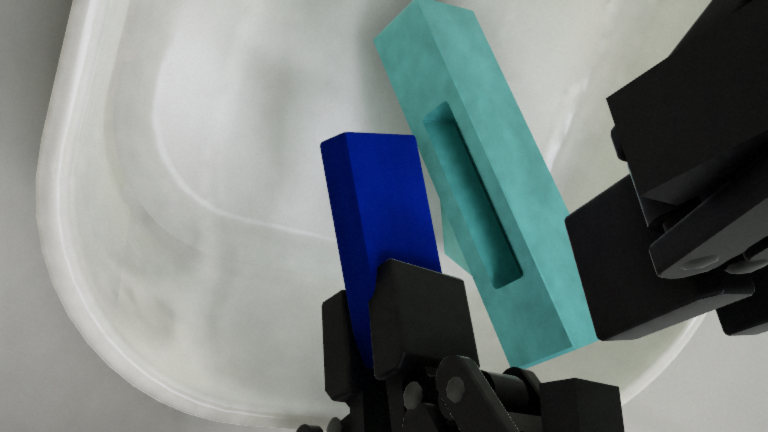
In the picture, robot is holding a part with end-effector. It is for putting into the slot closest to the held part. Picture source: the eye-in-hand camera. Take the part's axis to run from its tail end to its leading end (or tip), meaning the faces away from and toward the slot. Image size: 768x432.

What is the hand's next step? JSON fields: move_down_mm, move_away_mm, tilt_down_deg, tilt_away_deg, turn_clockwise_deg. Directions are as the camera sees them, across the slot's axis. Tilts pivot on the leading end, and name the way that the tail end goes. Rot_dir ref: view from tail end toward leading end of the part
{"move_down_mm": -9.2, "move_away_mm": 0.9, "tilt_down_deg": 0, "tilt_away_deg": 0, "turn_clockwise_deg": -15}
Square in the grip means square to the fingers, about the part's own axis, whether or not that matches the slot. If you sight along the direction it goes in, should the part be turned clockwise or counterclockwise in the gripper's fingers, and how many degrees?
Counterclockwise, 16 degrees
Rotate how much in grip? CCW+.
+16°
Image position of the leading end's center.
(422, 241)
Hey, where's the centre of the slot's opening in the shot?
(470, 193)
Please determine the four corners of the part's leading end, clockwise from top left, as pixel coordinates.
(389, 144), (417, 133), (458, 346), (428, 349)
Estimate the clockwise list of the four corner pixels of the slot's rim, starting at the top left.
(421, 119), (446, 99), (524, 275), (494, 290)
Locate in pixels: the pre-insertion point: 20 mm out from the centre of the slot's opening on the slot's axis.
(409, 196)
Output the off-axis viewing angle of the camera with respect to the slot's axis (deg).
37°
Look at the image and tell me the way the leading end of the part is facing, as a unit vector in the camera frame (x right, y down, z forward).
[0.69, -0.06, 0.72]
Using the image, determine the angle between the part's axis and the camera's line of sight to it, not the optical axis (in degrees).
41°
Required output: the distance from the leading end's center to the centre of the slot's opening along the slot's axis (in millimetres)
18.4 mm
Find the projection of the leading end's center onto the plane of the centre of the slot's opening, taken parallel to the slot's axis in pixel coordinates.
(477, 234)
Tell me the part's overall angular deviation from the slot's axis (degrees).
0°
